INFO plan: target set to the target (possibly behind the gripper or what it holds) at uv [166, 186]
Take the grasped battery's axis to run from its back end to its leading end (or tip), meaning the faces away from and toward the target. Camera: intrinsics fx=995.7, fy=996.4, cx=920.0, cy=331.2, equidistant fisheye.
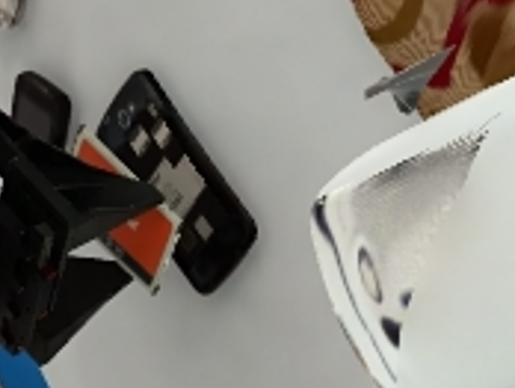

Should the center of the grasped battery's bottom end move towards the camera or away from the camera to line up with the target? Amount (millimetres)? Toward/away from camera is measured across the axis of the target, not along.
Can't tell exactly from this view: somewhere between 2.0 mm towards and 10.0 mm away. I'd look again from closer, or from another side.
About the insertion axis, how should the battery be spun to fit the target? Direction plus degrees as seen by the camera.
CW 11°
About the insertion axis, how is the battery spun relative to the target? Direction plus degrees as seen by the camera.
CCW 11°
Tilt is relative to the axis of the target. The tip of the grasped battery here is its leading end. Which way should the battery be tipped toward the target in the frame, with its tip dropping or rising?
dropping
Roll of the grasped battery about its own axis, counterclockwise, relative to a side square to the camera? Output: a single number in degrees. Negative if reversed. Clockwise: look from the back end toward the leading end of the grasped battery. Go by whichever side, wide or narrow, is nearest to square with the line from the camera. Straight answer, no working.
+31
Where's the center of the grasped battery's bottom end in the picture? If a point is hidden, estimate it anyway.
[118, 209]
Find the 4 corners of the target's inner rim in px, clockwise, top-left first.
[148, 98], [228, 214], [186, 272], [109, 160]
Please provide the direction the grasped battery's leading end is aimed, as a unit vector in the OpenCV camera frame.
[0.00, -0.44, 0.90]
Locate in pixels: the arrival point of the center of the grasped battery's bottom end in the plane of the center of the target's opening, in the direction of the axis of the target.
[171, 186]
